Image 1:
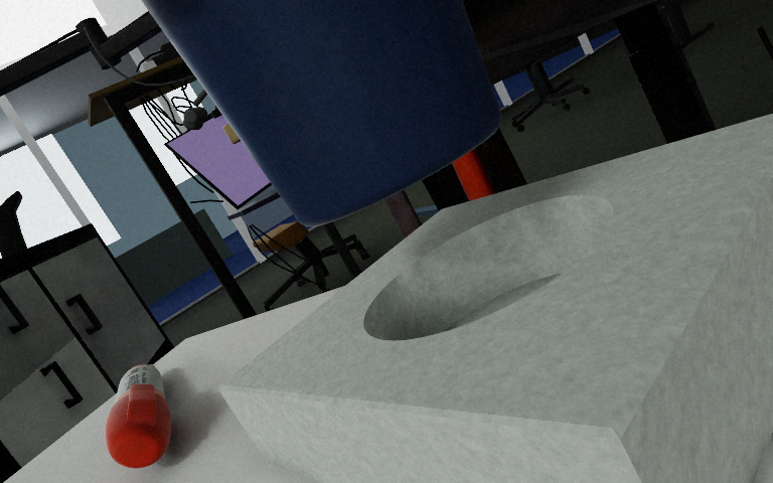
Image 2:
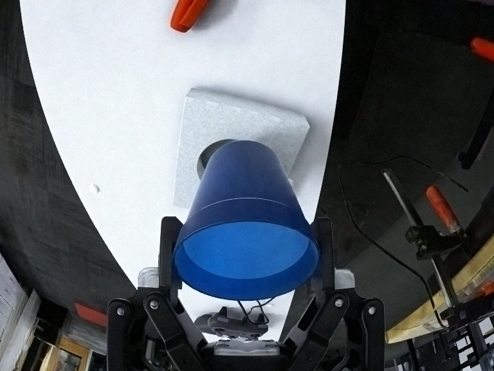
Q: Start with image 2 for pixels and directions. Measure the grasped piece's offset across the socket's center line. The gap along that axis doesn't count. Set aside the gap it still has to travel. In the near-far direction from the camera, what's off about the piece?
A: It's too near the camera.
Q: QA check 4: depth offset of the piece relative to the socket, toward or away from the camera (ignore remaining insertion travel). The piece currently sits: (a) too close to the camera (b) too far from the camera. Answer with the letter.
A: a
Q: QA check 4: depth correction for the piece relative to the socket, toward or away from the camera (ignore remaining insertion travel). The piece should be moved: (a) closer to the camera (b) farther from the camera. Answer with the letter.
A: b
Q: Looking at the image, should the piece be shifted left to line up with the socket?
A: Yes
